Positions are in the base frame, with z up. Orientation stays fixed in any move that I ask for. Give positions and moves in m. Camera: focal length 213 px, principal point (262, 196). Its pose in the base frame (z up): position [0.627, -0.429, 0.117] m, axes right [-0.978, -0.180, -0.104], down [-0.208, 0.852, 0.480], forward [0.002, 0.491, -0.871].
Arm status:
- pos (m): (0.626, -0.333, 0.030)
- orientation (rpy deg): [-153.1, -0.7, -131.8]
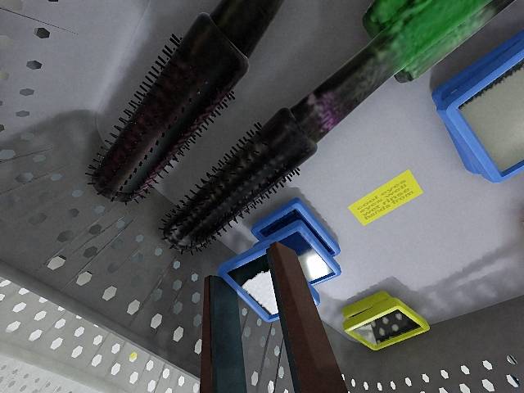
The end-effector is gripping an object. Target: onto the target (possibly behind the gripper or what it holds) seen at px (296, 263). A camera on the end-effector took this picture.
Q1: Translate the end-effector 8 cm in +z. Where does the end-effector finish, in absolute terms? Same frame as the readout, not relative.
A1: (0.626, -0.333, 0.110)
